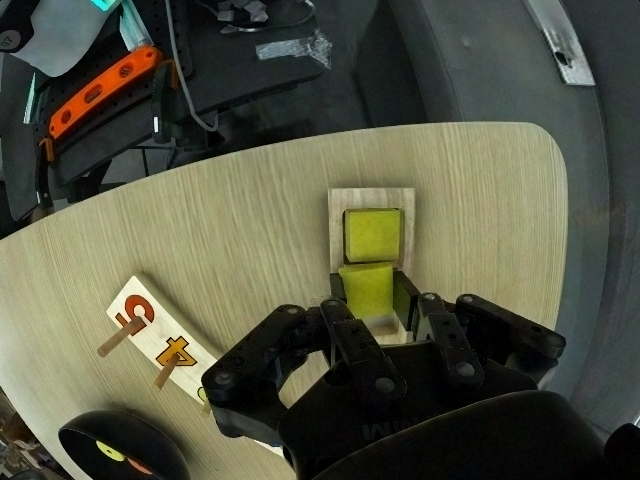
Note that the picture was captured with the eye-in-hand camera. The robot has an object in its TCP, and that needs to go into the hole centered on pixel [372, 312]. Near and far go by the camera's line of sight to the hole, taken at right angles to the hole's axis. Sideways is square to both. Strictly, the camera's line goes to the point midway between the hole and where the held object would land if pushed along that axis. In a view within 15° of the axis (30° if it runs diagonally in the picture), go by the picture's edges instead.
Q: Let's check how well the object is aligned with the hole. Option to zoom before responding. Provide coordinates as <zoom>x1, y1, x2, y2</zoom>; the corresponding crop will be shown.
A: <zoom>260, 200, 440, 380</zoom>
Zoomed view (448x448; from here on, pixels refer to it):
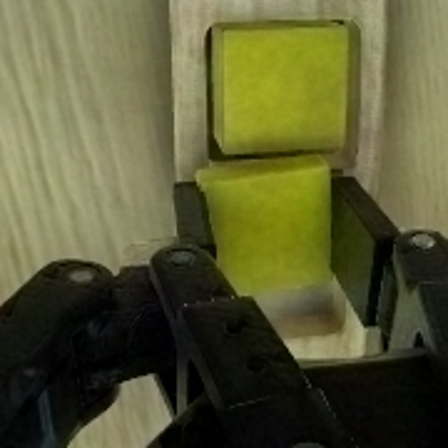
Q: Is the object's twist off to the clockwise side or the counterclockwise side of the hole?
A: counterclockwise
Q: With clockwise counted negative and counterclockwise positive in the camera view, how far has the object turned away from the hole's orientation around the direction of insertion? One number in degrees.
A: +5°
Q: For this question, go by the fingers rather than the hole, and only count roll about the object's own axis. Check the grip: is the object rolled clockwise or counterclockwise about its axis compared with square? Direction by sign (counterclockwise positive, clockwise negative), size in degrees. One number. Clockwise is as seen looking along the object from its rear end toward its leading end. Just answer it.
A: 5
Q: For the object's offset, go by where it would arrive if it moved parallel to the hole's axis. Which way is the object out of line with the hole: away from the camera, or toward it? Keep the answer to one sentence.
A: It is out of line toward the camera.
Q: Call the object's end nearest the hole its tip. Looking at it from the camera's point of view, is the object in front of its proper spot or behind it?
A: front
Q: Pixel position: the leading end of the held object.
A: (262, 219)
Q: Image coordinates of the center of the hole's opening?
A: (281, 281)
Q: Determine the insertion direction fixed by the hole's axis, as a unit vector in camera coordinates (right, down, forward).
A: [-0.05, -0.21, 0.98]
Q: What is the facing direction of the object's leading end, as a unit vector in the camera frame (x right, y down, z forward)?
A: [-0.03, -0.21, 0.98]
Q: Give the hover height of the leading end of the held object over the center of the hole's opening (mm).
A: 4.2
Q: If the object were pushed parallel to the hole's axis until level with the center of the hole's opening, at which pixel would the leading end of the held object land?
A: (258, 212)
